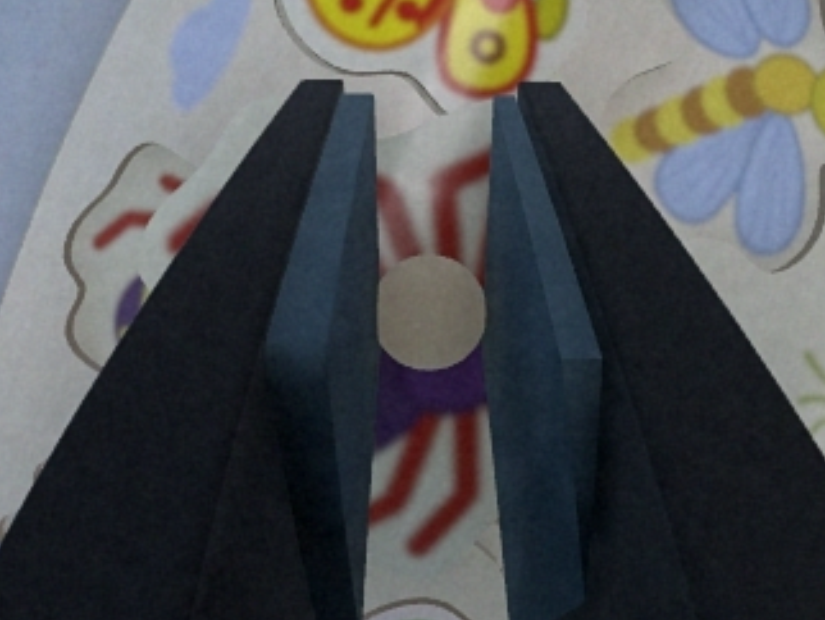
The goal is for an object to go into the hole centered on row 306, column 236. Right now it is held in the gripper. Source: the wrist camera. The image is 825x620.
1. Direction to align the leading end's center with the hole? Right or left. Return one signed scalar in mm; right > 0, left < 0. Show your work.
Leading end at (410, 336), hole at (236, 306)
Gap along the axis ≈ 35.3 mm
Pushed straight in, it lands at (411, 304)
Its miss has a component of 176.2 px right
Scale that way ≈ 5.85 px/mm
Offset = 176.2 / 5.85 = 30.1 mm
=> -30.1

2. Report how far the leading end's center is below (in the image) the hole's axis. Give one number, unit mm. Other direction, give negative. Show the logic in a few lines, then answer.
Leading end at (410, 336), hole at (236, 306)
Gap along the axis ≈ 35.3 mm
Pushed straight in, it lands at (411, 304)
Its miss has a component of 3.2 px toward the top of the picture
Scale that way ≈ 5.88 px/mm
Offset = 3.2 / 5.88 = 0.5 mm
=> -0.5

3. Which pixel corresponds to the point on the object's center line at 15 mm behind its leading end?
(407, 359)

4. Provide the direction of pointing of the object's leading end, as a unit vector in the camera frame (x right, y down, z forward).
[-0.02, -0.03, 1.00]

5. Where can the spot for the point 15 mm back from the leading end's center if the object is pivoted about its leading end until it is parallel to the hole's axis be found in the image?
(409, 358)

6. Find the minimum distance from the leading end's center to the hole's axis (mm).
30.1 mm
